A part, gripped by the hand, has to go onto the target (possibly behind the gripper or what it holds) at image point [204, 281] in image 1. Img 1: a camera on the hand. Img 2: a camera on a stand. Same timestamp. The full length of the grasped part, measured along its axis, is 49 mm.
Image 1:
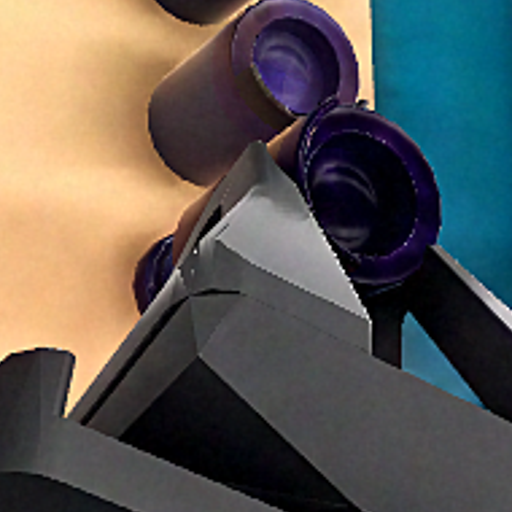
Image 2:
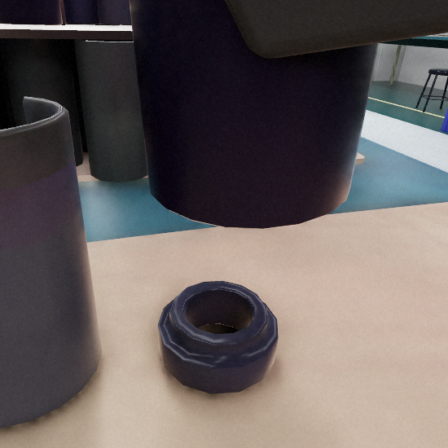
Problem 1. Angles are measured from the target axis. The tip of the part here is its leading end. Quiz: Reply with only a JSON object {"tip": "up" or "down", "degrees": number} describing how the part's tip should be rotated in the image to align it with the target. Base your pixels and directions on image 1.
{"tip": "up", "degrees": 4}

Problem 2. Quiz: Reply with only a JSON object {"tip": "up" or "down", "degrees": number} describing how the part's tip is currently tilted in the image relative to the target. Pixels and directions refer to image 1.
{"tip": "down", "degrees": 4}

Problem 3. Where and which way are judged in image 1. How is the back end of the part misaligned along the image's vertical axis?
Tilted up

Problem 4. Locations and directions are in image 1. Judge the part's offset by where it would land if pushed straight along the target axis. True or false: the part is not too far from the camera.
True

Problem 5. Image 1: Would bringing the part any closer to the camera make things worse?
Yes
